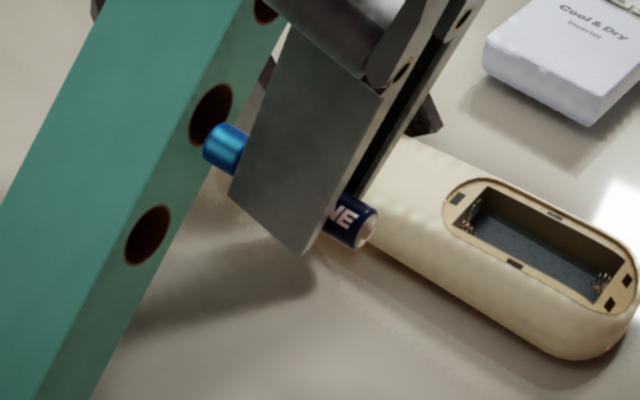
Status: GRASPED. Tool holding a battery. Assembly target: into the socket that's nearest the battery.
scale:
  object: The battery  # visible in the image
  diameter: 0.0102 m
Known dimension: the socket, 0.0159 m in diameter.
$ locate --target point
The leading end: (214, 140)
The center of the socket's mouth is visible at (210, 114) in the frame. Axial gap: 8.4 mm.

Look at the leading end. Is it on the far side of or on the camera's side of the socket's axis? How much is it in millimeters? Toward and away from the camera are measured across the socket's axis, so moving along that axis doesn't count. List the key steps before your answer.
Leading end at (214, 140), socket at (210, 114)
Gap along the axis ≈ 8.4 mm
Pushed straight in, it lands at (187, 124)
Its miss has a component of 16.0 px towards the camera
Scale that way ≈ 2.01 px/mm
Offset = 16.0 / 2.01 = 8.0 mm
Answer: camera's side, 8.0 mm

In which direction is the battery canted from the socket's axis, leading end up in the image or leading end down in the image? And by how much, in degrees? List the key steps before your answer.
Leading end at (214, 140)
30 mm back along its center line: (317, 202)
If it were straight, that would be at (318, 199)
The difference has a component of 2.2 px down in the image
At about 4.47 px/mm, that's 2.2 / 4.47 = 0.5 mm
Its tail end leans asin(0.5 / 30) = 1° that way, so its leading end points up in the image
Answer: up, 1 degree

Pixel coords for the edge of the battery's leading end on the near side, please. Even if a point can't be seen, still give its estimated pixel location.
(205, 135)

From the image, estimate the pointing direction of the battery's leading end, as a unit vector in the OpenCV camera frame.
[-0.80, -0.48, 0.36]

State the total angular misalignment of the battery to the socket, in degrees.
1 degree
